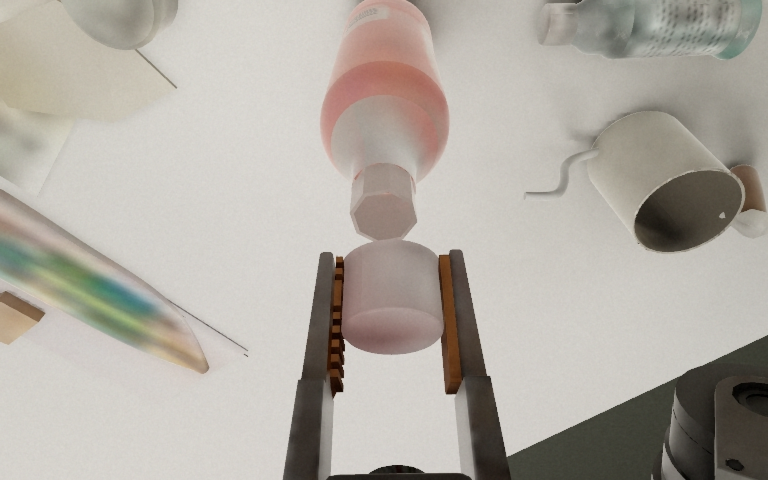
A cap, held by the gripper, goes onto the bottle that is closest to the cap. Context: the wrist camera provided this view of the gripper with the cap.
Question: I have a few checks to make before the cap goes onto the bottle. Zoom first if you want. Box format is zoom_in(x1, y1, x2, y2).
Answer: zoom_in(290, 110, 540, 360)
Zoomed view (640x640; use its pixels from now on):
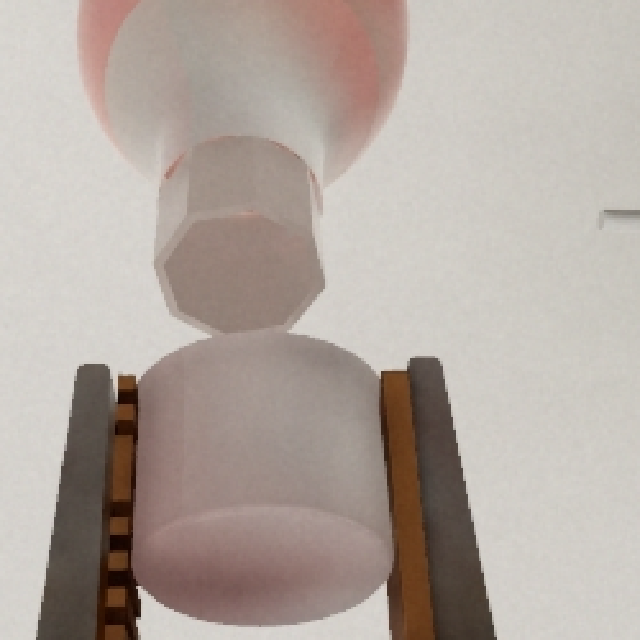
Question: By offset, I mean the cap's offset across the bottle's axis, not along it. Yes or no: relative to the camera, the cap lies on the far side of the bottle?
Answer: Yes
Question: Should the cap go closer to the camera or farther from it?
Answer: Closer
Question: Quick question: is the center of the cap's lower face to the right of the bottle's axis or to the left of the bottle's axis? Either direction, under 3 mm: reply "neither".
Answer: neither
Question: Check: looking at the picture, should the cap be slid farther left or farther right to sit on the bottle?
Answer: Farther left
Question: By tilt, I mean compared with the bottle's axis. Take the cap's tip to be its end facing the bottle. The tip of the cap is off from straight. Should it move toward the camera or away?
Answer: away
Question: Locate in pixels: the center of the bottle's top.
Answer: (239, 274)
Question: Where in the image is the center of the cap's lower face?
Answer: (258, 409)
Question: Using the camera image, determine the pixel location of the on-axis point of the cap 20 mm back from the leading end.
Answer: (262, 555)
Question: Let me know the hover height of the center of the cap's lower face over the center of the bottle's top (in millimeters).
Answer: 25.8 mm
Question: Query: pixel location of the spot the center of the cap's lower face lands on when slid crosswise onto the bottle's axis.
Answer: (239, 397)
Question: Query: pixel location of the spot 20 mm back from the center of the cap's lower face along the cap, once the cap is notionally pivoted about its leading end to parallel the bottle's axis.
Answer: (260, 531)
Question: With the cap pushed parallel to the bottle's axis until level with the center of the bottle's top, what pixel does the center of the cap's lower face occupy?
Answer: (256, 286)
